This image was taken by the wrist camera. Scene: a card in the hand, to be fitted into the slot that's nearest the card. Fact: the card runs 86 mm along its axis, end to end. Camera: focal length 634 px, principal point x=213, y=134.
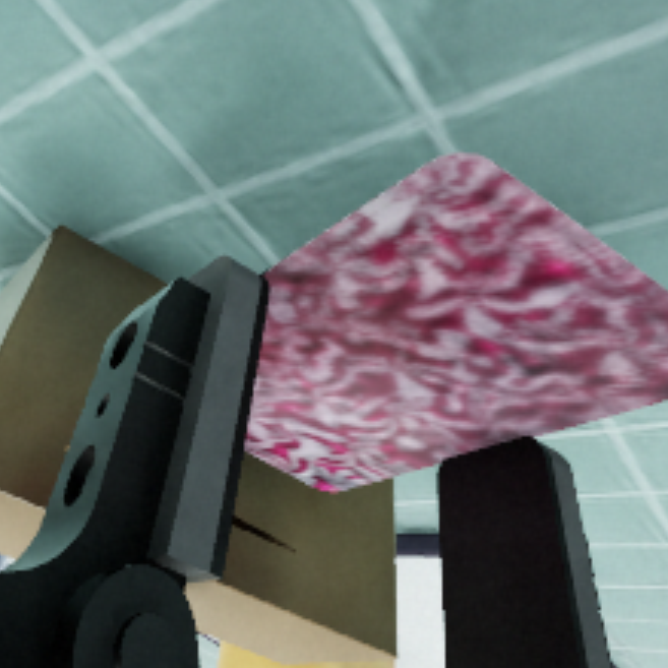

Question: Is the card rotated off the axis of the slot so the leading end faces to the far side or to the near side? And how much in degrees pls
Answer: 0 degrees
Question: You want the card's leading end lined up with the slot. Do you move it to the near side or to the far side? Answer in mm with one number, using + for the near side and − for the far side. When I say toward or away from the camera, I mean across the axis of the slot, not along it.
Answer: +2
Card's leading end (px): x=220, y=439
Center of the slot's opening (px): x=188, y=499
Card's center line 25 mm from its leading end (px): x=298, y=406
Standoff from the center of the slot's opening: 14 mm
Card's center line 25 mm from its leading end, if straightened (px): x=297, y=404
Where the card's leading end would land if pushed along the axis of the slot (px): x=183, y=455
